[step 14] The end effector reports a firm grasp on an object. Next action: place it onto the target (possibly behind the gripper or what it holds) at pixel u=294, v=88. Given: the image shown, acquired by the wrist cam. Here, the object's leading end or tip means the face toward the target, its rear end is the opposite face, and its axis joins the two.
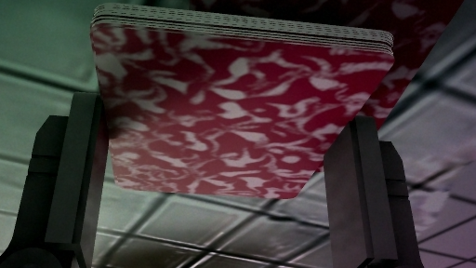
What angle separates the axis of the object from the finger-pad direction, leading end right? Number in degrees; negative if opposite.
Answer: 0
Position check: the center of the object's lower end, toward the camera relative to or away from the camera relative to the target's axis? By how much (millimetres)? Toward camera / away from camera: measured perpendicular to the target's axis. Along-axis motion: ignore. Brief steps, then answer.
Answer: Leading end at (222, 121), target at (294, 88)
Gap along the axis ≈ 8.2 mm
Pushed straight on, it lands at (223, 95)
Its miss has a component of 5.8 px away from the camera
Scale that way ≈ 2.27 px/mm
Offset = 5.8 / 2.27 = 2.6 mm
=> 2.6 mm away
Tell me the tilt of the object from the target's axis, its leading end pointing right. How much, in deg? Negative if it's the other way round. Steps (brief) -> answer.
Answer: Leading end at (222, 121)
10 mm back along its center line: (221, 157)
If it were straight, that would be at (221, 155)
The difference has a component of 0.6 px left
At about 4.03 px/mm, that's 0.6 / 4.03 = 0.1 mm
Its rear end leans asin(0.1 / 10) = 1° that way, so its leading end points right
=> 1
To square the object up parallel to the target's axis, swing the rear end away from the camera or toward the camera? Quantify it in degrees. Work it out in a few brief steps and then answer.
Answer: Leading end at (222, 121)
10 mm back along its center line: (221, 157)
If it were straight, that would be at (221, 155)
The difference has a component of 2.3 px away from the camera
At about 2.01 px/mm, that's 2.3 / 2.01 = 1.1 mm
Its rear end leans asin(1.1 / 10) = 6° that way, so its leading end points toward the camera
=> 6° toward
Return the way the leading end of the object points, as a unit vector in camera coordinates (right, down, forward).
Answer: [0.01, -0.90, 0.43]
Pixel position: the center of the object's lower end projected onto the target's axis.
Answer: (296, 114)
